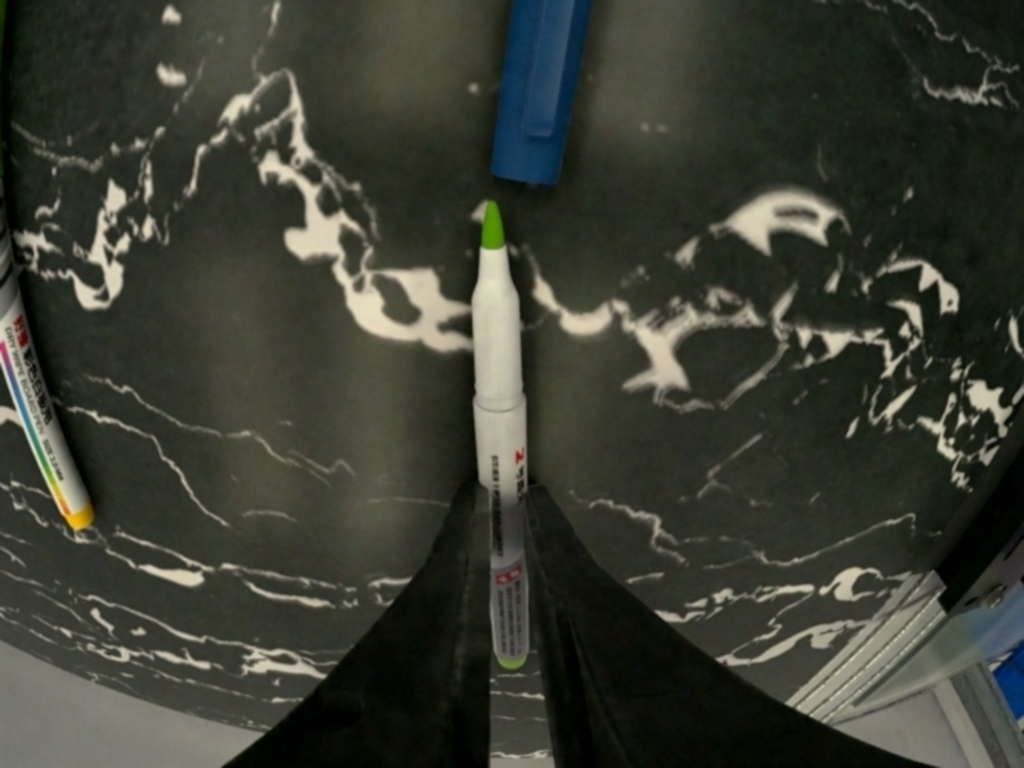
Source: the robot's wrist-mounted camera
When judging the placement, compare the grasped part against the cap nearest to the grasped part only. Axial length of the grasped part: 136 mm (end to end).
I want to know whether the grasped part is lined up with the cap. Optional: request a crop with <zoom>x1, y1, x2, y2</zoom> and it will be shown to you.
<zoom>370, 80, 660, 370</zoom>
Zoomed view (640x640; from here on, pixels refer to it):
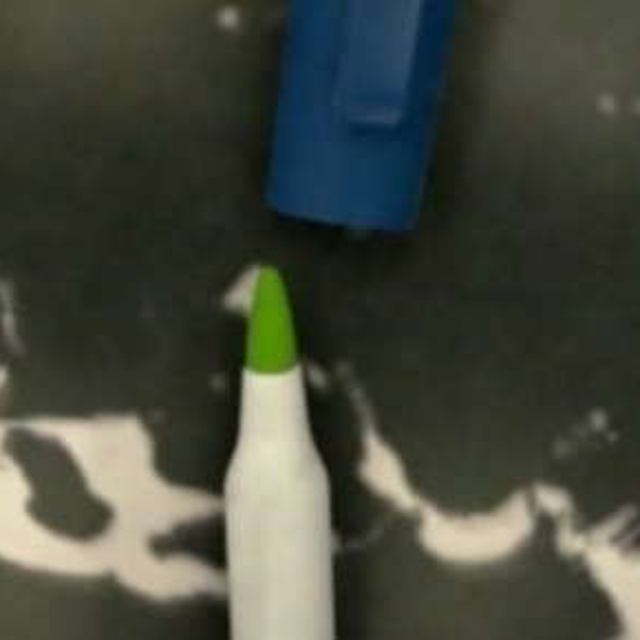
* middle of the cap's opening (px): (340, 214)
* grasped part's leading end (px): (268, 267)
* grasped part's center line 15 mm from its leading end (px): (275, 459)
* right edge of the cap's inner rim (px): (405, 224)
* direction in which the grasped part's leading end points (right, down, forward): [-0.02, -0.86, -0.52]
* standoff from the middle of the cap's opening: 0.004 m
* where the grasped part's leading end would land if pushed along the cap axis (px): (276, 207)
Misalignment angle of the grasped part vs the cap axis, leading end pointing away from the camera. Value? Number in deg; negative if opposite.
-0.6
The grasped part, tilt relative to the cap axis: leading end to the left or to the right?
left
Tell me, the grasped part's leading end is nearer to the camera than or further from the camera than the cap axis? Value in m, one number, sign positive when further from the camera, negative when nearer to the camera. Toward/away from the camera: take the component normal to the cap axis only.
-0.001
